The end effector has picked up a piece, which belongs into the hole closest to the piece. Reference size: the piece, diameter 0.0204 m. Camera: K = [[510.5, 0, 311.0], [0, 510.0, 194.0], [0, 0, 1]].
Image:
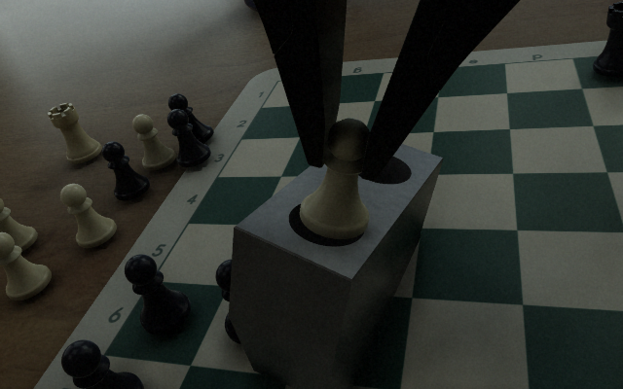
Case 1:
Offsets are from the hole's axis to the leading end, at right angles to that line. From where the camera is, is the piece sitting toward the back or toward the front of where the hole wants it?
back
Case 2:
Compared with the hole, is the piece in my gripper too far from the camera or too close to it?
It's too far from the camera.
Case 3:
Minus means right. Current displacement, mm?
-1.7 mm
